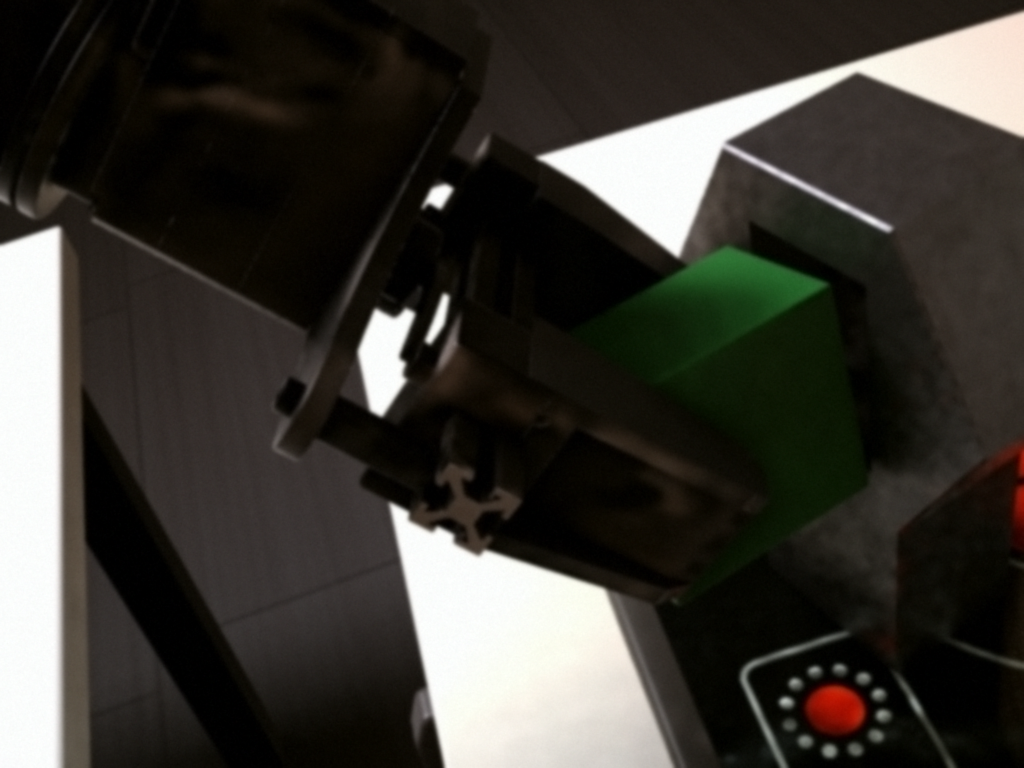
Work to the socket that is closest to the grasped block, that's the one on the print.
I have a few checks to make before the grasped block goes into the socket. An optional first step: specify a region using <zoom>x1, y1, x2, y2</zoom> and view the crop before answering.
<zoom>584, 130, 1024, 570</zoom>
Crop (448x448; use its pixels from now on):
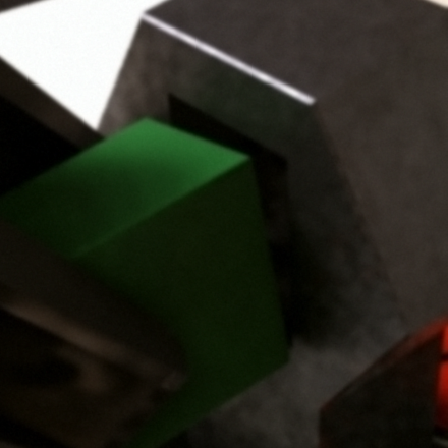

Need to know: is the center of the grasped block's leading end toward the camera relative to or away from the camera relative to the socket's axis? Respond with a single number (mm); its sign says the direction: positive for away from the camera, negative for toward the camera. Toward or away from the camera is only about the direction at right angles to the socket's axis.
1.5

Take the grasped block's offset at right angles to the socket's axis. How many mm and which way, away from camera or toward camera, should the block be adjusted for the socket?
1.5 mm toward the camera.

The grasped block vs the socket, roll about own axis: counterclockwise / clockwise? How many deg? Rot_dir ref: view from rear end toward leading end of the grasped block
counterclockwise, 10.9°
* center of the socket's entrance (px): (230, 222)
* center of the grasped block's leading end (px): (218, 238)
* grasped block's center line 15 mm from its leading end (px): (144, 281)
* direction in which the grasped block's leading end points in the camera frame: [0.84, -0.46, 0.29]
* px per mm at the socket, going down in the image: 6.3
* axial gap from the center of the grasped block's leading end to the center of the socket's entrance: 2.5 mm
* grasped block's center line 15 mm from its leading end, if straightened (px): (145, 282)
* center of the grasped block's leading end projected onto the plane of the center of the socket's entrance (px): (230, 230)
